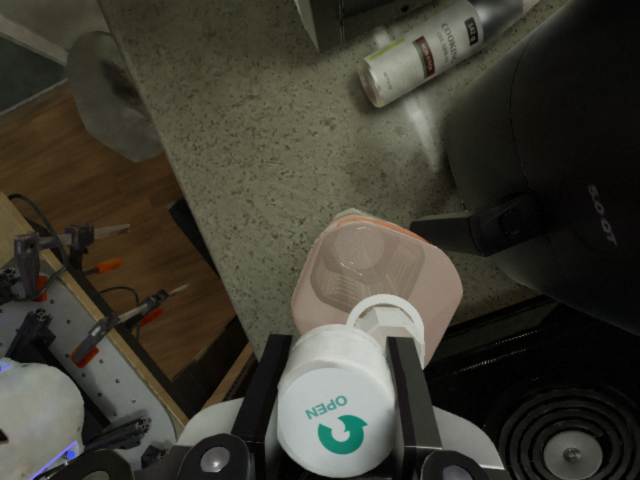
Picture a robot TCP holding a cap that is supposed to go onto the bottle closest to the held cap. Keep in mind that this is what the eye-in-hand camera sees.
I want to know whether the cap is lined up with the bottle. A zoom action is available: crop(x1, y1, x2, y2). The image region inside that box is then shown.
crop(200, 180, 490, 470)
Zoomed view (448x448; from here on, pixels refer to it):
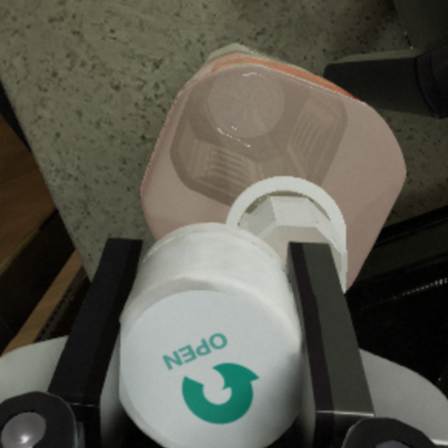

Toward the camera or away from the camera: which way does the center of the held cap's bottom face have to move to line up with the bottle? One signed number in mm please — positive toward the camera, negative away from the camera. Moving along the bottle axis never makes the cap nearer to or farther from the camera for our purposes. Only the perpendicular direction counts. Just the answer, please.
-5.8

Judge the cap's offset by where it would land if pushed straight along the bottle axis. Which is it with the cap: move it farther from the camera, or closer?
Move it farther from the camera, 5.8 mm.

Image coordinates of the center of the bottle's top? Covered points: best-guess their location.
(295,269)

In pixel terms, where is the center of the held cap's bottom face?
(213,300)

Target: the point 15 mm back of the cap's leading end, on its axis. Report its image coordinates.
(211,345)

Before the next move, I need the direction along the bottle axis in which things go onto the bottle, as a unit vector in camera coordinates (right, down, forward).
[0.08, -0.12, 0.99]

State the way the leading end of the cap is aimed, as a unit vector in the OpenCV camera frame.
[0.07, -0.10, 0.99]

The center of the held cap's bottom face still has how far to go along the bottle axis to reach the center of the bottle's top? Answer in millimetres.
22.4 mm

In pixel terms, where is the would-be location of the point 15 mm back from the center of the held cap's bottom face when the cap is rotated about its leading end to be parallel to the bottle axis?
(210,347)

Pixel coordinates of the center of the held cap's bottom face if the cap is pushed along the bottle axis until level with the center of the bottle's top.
(216,251)
